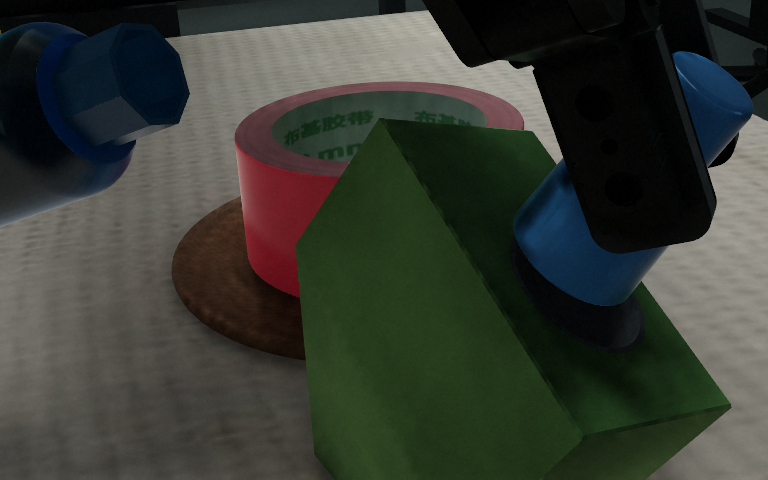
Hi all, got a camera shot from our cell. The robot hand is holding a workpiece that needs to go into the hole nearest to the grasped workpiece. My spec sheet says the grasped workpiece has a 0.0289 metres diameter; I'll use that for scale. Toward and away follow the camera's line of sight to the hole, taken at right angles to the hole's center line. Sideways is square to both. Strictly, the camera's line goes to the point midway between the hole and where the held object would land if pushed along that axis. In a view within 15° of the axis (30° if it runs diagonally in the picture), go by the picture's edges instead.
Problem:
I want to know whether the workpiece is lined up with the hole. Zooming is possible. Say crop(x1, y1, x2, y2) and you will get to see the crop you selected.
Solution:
crop(368, 10, 768, 410)
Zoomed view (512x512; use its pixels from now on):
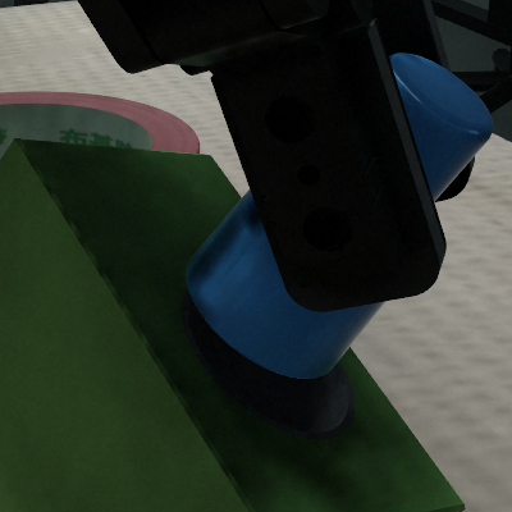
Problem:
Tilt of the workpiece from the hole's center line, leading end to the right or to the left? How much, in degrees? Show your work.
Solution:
Leading end at (261, 312)
30 mm back along its center line: (371, 177)
If it were straight, that would be at (378, 182)
The difference has a component of 8.0 px to the left
At about 6.72 px/mm, that's 8.0 / 6.72 = 1.2 mm
Its tail end leans asin(1.2 / 30) = 2° that way, so its leading end points to the right
Answer: right, 2°
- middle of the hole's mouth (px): (269, 354)
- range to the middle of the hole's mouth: 22.3 cm
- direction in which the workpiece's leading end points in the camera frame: [-0.45, 0.68, 0.58]
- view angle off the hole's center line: 60°
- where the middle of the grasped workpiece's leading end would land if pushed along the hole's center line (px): (241, 334)
